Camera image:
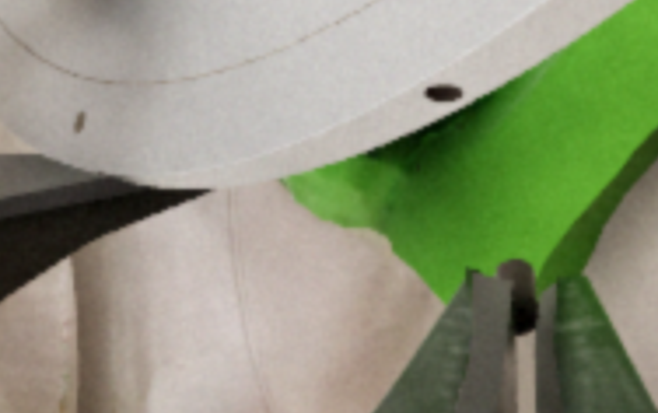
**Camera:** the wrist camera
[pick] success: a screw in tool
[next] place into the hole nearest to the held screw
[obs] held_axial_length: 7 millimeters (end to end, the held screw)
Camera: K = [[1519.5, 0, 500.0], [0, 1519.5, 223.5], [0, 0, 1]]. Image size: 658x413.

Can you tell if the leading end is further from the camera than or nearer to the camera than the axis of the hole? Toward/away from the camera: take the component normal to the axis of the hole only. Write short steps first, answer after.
Leading end at (514, 273), hole at (443, 93)
Gap along the axis ≈ 22.7 mm
Pushed straight in, it lands at (511, 78)
Its miss has a component of 14.8 px nearer to the camera
Scale that way ≈ 4.09 px/mm
Offset = 14.8 / 4.09 = 3.6 mm
Final answer: nearer
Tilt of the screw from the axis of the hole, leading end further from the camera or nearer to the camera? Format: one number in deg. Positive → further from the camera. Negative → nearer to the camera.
26
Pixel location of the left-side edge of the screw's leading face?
(494, 273)
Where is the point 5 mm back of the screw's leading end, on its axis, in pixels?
(517, 307)
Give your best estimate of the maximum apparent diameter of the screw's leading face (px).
40
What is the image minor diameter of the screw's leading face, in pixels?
28
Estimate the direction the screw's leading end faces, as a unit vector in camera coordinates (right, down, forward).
[-0.04, -0.67, 0.74]
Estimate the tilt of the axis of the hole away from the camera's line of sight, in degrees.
63
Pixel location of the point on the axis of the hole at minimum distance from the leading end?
(443, 285)
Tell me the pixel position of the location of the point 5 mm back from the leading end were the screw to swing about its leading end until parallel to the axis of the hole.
(515, 318)
